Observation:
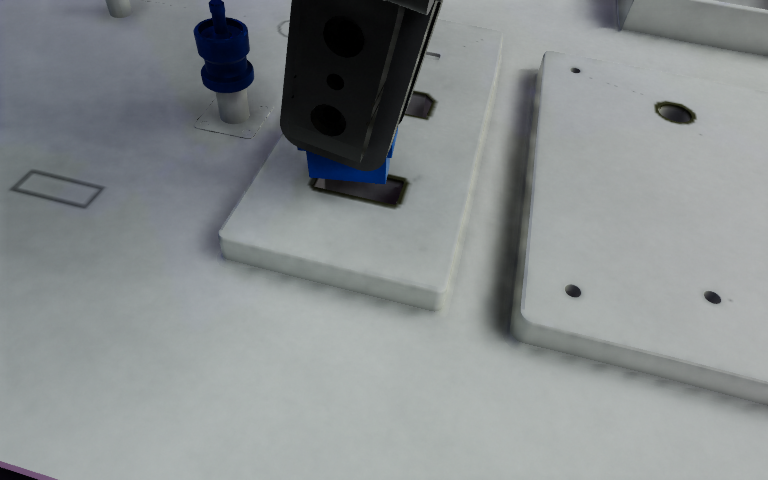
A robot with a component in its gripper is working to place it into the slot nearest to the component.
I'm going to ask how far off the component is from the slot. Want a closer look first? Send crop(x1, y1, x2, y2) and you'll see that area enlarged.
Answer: crop(250, 80, 440, 270)
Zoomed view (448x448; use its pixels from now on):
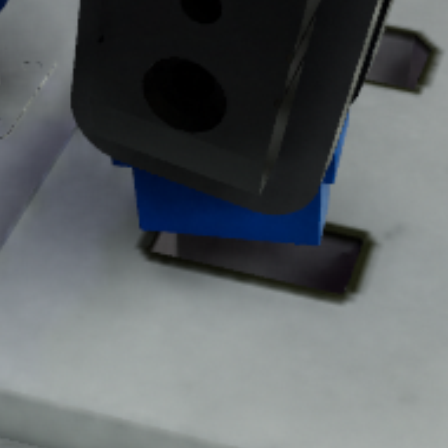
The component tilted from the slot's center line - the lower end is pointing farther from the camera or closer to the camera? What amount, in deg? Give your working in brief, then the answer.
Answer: If it were straight, the component would be seen about 49° from end-on
It's seen about 51° from end-on
Its top leans 51 - 49 = 2° farther from the camera, so its lower end points closer to the camera
=> Closer, 2°
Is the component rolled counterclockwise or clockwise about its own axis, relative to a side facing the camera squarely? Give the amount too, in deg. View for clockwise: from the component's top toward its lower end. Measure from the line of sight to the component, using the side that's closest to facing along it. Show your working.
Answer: Across its lower end, its midline runs from (146,209) to (325,225)
Square to the camera, that would run from (144,219) to (325,215)
So it's rolled about 11° clockwise
=> Clockwise, 11°
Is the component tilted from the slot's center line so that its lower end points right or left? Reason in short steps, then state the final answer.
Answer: Lower end at (235,217)
10 mm back along its center line: (232,133)
If it were straight, that would be at (237,136)
The difference has a component of 5.3 px left
At about 10.78 px/mm, that's 5.3 / 10.78 = 0.5 mm
Its top leans asin(0.5 / 10) = 3° that way, so its lower end points right
=> Right
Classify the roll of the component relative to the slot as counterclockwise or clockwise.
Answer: Counterclockwise
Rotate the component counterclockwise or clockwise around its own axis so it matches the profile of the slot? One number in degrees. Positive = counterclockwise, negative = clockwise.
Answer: -7
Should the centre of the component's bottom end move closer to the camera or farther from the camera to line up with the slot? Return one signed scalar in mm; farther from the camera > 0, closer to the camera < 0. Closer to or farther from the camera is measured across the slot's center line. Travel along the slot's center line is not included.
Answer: +0.2
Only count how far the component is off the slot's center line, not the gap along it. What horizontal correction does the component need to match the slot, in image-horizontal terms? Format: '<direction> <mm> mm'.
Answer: right 2.2 mm
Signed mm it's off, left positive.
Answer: 2.2 mm
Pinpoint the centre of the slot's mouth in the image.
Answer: (256,243)
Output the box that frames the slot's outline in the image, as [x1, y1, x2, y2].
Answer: [147, 196, 363, 293]
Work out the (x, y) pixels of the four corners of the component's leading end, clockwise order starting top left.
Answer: (153,189), (328,205), (321,246), (139,230)
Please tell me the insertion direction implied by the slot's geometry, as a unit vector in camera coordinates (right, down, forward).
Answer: [-0.07, 0.66, 0.75]
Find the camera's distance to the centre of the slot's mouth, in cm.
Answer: 12.6 cm
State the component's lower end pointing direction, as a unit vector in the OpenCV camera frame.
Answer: [-0.02, 0.69, 0.72]
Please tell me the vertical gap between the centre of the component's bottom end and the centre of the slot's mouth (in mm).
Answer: 3.5 mm
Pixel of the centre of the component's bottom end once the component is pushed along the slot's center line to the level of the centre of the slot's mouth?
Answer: (234,244)
